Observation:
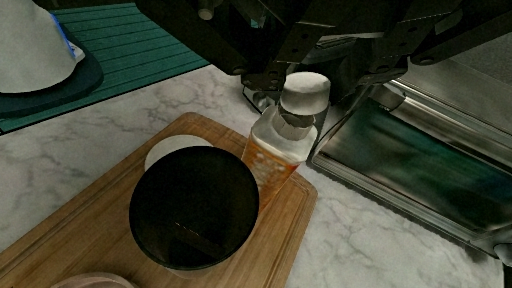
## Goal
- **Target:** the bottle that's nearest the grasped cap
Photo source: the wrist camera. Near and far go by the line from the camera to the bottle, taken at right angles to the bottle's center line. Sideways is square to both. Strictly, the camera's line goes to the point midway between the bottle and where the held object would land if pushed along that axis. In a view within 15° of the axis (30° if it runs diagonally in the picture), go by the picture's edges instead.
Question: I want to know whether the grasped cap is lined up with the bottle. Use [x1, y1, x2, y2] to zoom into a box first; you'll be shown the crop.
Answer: [240, 50, 340, 150]
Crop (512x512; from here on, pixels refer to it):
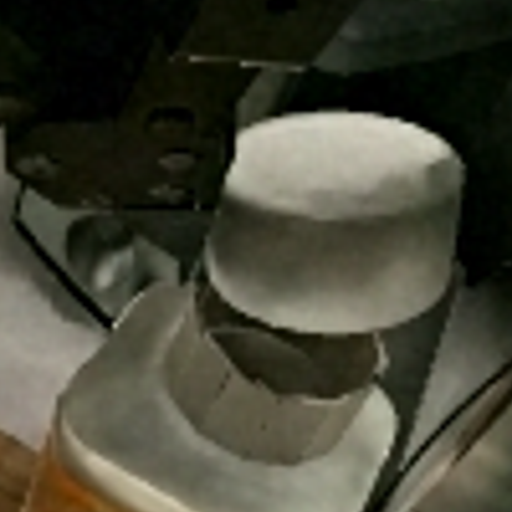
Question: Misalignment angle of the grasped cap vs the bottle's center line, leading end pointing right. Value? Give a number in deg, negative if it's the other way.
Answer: +20
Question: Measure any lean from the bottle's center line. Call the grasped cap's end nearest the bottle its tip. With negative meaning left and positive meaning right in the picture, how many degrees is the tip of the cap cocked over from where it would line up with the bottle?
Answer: 20°
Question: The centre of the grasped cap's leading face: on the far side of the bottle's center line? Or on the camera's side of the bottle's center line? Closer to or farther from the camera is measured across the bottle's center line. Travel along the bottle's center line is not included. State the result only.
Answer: Far side
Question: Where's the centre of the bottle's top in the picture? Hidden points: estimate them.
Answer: (291, 327)
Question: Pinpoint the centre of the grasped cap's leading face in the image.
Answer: (325, 270)
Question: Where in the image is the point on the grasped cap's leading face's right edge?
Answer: (448, 292)
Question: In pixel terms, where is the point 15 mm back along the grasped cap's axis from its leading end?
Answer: (333, 192)
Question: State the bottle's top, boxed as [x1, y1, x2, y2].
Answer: [194, 256, 386, 405]
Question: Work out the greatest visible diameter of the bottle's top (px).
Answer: 204
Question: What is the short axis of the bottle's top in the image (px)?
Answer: 130
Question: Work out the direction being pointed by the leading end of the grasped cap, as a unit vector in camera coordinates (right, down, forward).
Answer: [0.06, 0.74, 0.67]
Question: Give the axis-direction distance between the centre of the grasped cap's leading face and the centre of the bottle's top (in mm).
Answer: 8.6
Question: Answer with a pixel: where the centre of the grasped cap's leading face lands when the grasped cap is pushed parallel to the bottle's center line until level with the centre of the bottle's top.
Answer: (306, 304)
